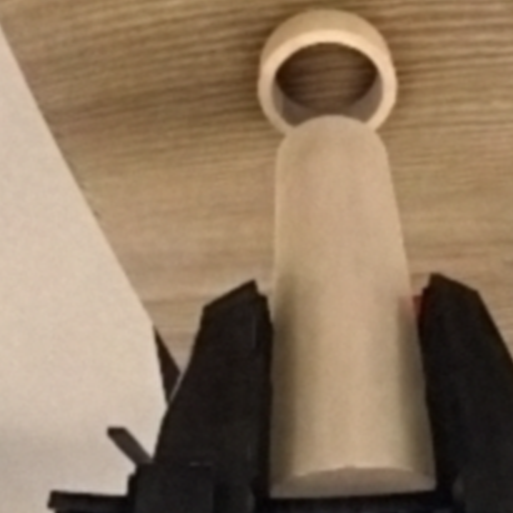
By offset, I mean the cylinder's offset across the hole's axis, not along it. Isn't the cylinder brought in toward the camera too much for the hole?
No
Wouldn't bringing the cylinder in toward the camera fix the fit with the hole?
Yes
